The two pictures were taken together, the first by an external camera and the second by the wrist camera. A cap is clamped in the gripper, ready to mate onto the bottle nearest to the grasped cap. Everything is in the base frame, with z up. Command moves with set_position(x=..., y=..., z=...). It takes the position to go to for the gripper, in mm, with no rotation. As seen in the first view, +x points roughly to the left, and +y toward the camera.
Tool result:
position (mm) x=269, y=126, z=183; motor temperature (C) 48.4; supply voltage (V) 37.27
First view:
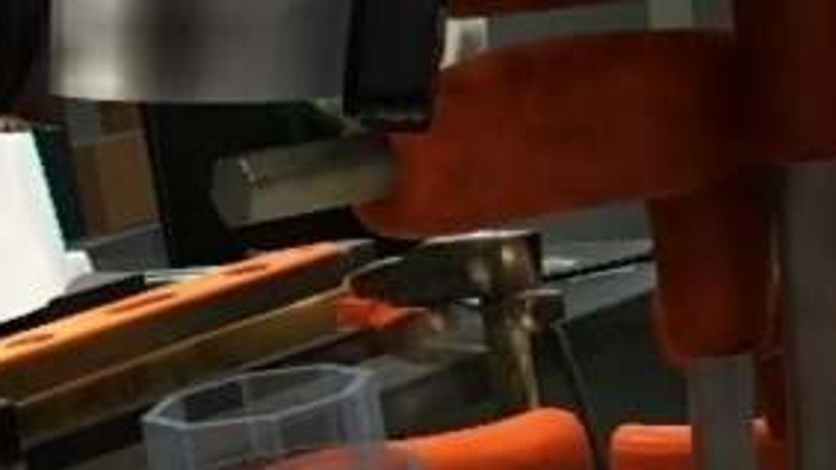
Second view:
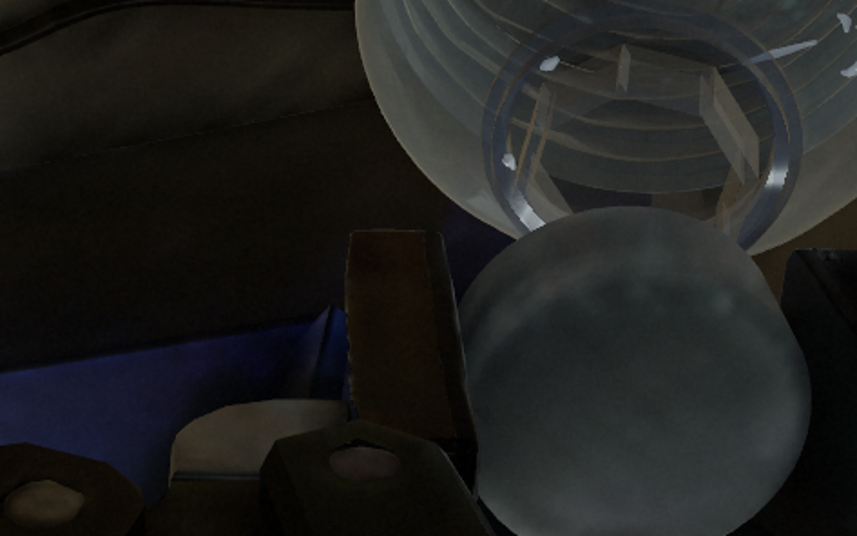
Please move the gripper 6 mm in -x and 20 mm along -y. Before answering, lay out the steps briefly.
Now at x=269, y=126, z=183
Move by x=-6, y=-20, z=0
x: 269 - 6 = 263
y: 126 - 20 = 106
z: 183 + 0 = 183
Answer: set_position(x=263, y=106, z=183)
